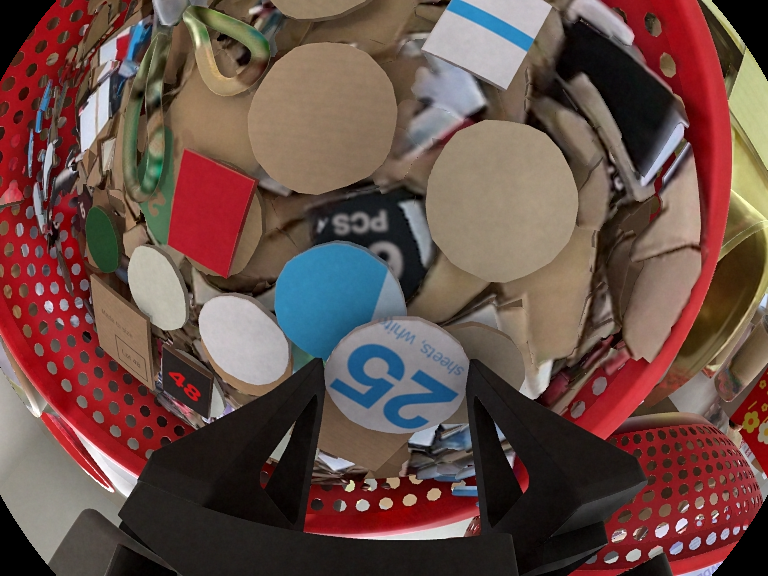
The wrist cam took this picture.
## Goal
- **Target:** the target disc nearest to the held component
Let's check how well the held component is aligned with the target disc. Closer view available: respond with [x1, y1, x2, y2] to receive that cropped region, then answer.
[180, 130, 590, 540]
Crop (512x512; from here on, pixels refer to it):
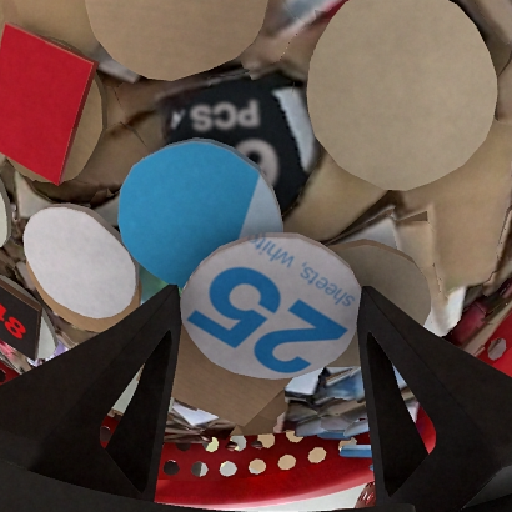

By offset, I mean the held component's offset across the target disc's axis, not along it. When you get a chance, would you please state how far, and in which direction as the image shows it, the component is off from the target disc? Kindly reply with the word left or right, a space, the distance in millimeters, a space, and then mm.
left 27 mm

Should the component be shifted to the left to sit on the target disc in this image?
No

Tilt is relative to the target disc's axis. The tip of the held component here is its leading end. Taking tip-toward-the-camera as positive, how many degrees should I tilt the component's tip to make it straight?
5 degrees

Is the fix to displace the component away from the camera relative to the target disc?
Yes

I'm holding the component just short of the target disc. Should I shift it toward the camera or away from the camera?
I should shift it away from the camera.

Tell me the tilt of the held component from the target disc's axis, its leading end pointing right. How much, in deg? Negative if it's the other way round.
-6

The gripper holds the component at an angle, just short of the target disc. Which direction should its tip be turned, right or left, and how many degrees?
Right, 6 degrees

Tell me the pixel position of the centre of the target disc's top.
(352, 316)

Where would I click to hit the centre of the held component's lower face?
(271, 311)

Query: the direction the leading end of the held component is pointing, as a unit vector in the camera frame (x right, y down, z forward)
[0.03, -0.32, 0.95]

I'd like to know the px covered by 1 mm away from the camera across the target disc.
2.2

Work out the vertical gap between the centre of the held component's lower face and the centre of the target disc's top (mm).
4 mm

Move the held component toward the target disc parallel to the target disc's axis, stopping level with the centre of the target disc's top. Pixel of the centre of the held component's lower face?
(272, 303)
